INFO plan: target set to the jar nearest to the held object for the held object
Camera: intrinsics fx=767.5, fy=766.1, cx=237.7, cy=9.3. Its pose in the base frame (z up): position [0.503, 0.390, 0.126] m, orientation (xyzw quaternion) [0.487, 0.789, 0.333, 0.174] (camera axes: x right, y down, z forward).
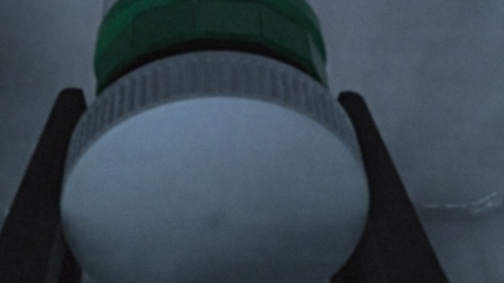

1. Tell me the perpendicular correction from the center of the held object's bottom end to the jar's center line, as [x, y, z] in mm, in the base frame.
[-1.5, -0.8, 0.0]

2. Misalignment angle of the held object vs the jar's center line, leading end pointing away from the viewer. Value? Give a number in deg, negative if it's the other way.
13

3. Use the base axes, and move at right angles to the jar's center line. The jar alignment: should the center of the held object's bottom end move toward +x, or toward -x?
-x

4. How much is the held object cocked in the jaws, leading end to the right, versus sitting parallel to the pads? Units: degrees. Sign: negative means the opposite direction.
0

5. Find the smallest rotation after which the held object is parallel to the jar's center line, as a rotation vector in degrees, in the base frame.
[-6, 12, 0]

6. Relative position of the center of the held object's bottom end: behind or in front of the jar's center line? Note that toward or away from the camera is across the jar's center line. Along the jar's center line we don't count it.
Behind

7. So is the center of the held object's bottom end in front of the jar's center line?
No
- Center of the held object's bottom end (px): (214, 171)
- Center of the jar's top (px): (212, 112)
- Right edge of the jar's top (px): (330, 108)
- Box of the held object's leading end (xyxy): [68, 51, 358, 270]
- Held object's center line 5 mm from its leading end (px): (215, 197)
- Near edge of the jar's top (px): (209, 29)
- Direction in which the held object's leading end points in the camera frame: [-0.05, -0.51, 0.86]

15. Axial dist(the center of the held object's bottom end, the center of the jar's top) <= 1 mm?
No
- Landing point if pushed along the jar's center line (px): (212, 119)
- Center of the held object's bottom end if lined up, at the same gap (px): (213, 164)
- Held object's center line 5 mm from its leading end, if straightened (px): (215, 202)
